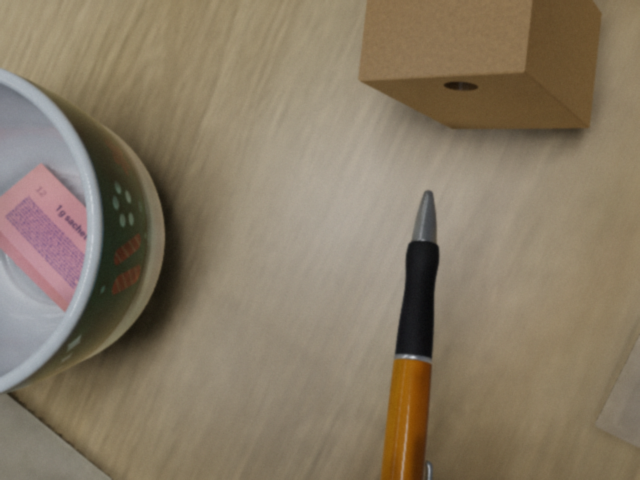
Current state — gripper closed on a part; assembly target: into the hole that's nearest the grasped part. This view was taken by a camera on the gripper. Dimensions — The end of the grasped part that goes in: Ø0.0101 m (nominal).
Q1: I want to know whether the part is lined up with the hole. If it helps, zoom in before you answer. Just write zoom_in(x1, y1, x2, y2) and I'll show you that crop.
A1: zoom_in(250, 0, 640, 390)
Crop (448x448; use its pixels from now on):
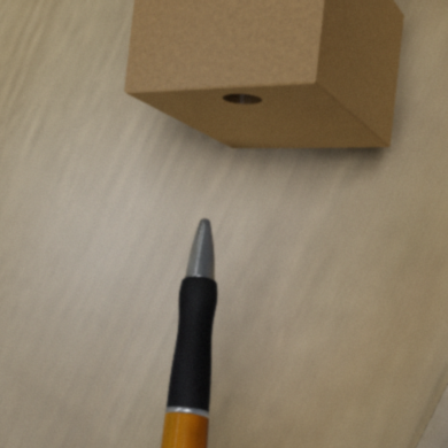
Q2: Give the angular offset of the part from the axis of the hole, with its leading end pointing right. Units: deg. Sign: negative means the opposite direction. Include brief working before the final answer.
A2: Leading end at (205, 219)
50 mm back along its center line: (188, 402)
If it were straight, that would be at (184, 403)
The difference has a component of 3.9 px right
At about 3.85 px/mm, that's 3.9 / 3.85 = 1.0 mm
Its tail end leans asin(1.0 / 50) = 1° that way, so its leading end points left
=> -1
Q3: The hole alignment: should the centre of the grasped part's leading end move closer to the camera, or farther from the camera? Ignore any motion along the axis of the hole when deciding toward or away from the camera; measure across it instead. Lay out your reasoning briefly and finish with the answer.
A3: Leading end at (205, 219), hole at (242, 99)
Gap along the axis ≈ 36.0 mm
Pushed straight in, it lands at (219, 88)
Its miss has a component of 8.4 px closer to the camera
Scale that way ≈ 0.93 px/mm
Offset = 8.4 / 0.93 = 9.0 mm
=> Farther
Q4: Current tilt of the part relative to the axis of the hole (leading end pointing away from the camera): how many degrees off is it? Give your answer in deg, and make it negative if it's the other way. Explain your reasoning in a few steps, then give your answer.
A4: If it were straight, the part would be seen about 84° from end-on
It's seen about 69° from end-on
Its tail end leans 84 - 69 = 15° closer to the camera, so its leading end points farther from the camera
=> 15
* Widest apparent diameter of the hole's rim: 40 px
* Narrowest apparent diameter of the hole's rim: 10 px
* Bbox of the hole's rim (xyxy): [222, 93, 262, 104]
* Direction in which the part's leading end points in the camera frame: [0.13, -0.95, 0.29]
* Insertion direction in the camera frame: [0.11, -0.99, 0.02]
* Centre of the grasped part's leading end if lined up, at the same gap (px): (228, 225)
